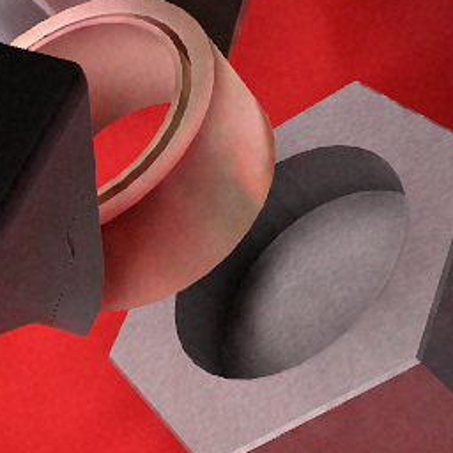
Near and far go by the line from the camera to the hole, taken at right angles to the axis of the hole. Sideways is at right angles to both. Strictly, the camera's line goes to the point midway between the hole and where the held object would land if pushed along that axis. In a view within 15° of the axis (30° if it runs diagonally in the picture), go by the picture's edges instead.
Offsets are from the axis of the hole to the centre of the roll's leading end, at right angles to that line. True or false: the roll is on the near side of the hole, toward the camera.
False
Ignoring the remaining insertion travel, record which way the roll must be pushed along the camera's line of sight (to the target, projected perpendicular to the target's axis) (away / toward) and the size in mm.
Toward, 7.5 mm
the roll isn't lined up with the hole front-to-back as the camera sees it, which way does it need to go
forward, toward the camera
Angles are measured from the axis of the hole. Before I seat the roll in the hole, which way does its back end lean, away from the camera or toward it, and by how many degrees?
Toward the camera, by 13 degrees.
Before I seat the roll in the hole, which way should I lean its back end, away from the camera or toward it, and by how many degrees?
Away from the camera, by 13 degrees.
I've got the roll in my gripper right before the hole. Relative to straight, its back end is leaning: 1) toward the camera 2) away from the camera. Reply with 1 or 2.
1
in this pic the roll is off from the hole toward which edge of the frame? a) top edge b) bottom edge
b
